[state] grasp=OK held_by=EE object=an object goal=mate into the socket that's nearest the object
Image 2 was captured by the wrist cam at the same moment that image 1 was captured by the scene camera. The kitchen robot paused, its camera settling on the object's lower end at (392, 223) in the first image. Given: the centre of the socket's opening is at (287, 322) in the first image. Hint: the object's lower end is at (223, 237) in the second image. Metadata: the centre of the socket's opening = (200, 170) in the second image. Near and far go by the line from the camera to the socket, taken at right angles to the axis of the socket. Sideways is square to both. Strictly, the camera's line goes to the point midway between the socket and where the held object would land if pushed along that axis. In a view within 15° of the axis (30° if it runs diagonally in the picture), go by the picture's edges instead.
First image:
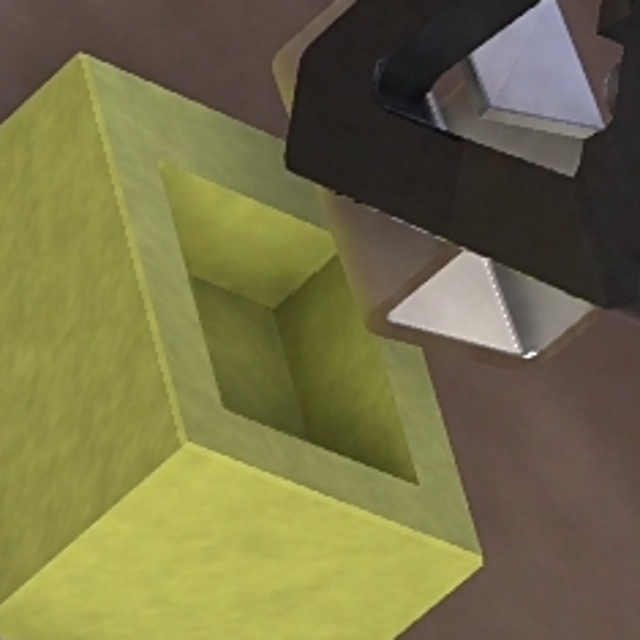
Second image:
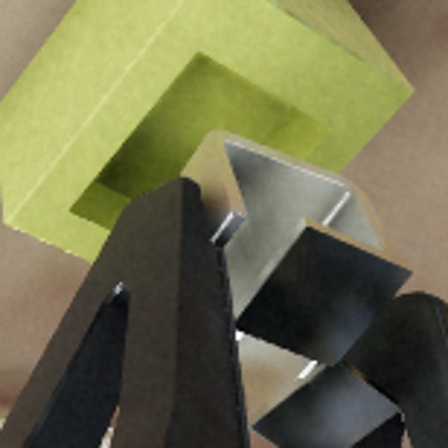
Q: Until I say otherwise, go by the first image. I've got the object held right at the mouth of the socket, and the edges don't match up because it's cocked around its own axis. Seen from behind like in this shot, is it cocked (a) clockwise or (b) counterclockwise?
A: b

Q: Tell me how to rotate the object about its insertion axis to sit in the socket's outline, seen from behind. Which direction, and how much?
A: Clockwise, 8 degrees

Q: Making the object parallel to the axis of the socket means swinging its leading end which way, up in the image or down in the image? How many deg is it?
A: 1° down

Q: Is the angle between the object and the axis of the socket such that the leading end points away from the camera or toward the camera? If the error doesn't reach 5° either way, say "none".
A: none

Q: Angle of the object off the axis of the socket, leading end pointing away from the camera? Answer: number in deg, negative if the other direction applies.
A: 2

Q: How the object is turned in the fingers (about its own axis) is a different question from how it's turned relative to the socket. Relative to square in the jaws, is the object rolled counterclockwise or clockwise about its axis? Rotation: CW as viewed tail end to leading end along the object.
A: Counterclockwise

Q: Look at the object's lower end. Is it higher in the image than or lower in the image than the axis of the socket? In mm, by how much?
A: 0.5 mm higher

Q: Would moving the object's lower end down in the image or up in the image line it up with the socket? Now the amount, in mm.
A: 0.5 mm down
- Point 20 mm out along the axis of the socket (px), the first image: (420, 206)
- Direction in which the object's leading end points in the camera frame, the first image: [-0.66, 0.56, 0.51]
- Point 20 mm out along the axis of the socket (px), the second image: (232, 256)
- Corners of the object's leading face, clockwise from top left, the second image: (208, 122), (356, 180), (236, 336), (94, 293)
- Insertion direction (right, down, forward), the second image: [-0.18, -0.50, 0.85]
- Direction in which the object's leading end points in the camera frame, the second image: [-0.14, -0.52, 0.84]
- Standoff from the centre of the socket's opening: 16.5 mm
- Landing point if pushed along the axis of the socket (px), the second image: (198, 167)
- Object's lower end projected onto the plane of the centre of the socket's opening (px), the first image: (283, 319)

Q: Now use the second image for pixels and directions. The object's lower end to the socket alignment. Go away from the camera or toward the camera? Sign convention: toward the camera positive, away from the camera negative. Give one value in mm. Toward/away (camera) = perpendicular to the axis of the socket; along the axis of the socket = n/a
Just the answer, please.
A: -0.6
